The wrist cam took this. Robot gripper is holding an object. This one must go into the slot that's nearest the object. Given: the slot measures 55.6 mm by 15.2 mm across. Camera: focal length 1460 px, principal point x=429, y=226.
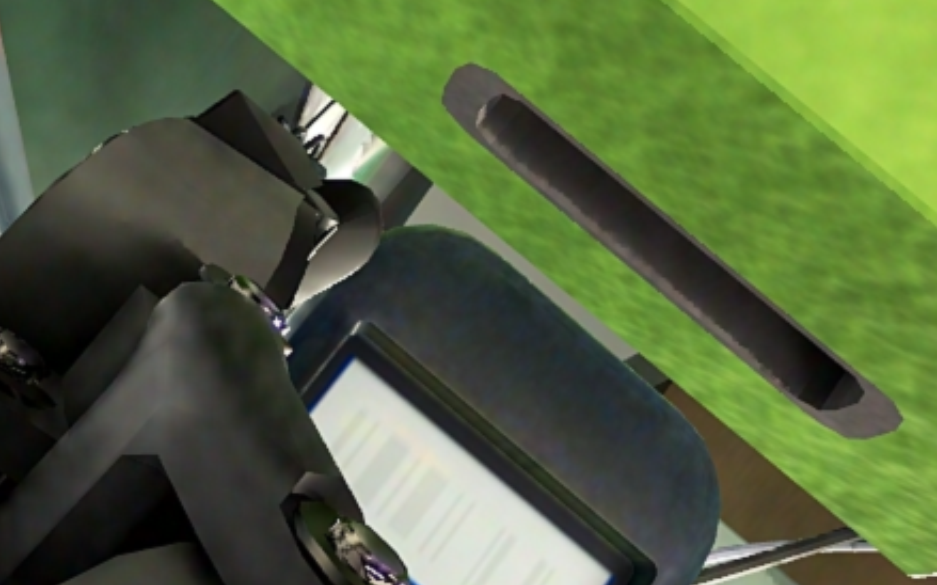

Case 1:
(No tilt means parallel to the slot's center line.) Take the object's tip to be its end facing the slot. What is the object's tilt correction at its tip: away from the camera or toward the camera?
The tip needs 5° away from the camera.

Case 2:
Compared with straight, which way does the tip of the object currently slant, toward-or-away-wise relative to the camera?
Toward the camera

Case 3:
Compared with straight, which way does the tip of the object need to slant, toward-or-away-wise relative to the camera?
Away from the camera

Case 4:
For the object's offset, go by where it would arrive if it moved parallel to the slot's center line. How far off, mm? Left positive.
2 mm

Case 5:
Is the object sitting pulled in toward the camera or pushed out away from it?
Pulled in toward the camera, 2 mm.
